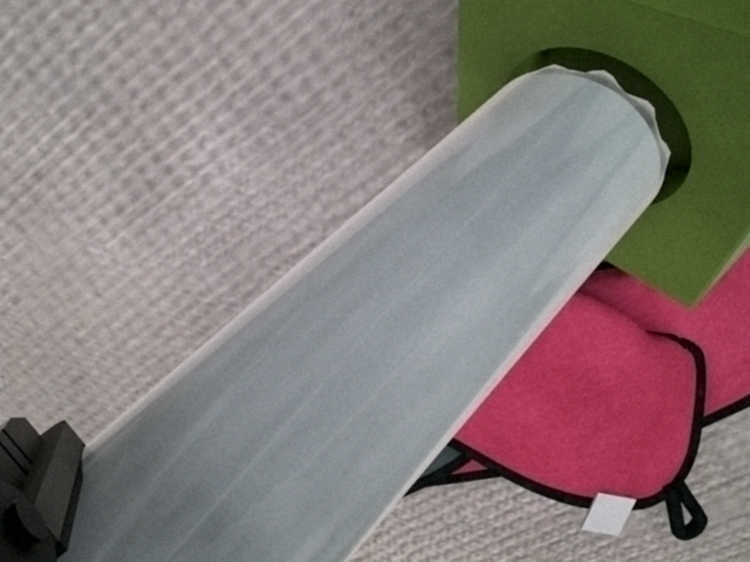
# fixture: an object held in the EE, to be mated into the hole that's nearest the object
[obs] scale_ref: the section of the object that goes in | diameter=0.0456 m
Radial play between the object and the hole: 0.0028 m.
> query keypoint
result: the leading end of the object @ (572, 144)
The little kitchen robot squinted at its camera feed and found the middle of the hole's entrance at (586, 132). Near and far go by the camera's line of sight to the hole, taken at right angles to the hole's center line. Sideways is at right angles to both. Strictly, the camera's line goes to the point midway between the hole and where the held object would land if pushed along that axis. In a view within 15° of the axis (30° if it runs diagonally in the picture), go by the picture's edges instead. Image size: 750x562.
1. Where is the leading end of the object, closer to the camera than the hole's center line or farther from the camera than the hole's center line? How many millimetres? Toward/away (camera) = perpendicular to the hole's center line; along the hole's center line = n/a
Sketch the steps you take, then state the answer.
Leading end at (572, 144), hole at (586, 132)
Gap along the axis ≈ 7.4 mm
Pushed straight in, it lands at (590, 126)
Its miss has a component of 7.6 px closer to the camera
Scale that way ≈ 2.76 px/mm
Offset = 7.6 / 2.76 = 2.8 mm
Answer: Closer, 2.8 mm

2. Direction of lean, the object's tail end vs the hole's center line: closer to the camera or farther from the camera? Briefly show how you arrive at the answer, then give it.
Leading end at (572, 144)
50 mm back along its center line: (457, 259)
If it were straight, that would be at (440, 270)
The difference has a component of 16.4 px closer to the camera
At about 1.72 px/mm, that's 16.4 / 1.72 = 9.5 mm
Its tail end leans asin(9.5 / 50) = 11° that way, so its leading end points farther from the camera
Answer: Closer
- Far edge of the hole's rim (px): (542, 174)
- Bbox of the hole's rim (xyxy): [502, 47, 691, 207]
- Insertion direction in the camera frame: [0.74, -0.65, 0.18]
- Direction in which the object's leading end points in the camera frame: [0.72, -0.59, 0.37]
